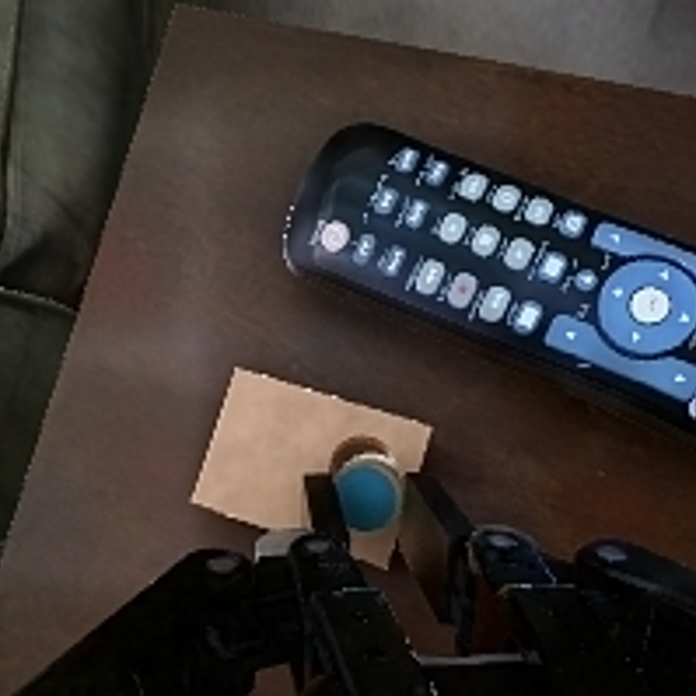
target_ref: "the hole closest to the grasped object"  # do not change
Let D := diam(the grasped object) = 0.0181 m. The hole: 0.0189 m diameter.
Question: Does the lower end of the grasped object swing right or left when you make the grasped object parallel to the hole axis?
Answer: Left

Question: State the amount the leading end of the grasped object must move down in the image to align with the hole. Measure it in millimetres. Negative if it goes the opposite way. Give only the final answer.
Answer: -5.7

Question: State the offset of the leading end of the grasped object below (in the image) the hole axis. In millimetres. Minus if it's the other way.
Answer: 5.7

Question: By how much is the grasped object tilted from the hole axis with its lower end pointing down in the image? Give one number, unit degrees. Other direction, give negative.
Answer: -12

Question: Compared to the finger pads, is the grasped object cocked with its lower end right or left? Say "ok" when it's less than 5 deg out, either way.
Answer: Right

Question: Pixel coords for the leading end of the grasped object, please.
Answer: [370, 486]

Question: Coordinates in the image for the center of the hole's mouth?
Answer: [362, 468]

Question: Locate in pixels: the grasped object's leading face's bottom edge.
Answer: [371, 519]

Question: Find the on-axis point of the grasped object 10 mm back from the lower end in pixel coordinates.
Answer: [368, 491]

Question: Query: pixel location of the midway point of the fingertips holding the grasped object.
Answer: [365, 508]

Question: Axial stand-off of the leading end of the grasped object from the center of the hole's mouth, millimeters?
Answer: Unclear when looking along the axis: about 0 to 9 mm. A side view would settle it.

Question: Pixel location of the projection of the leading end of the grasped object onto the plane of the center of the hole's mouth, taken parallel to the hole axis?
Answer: [369, 488]

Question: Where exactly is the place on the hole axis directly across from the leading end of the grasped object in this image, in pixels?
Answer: [362, 465]
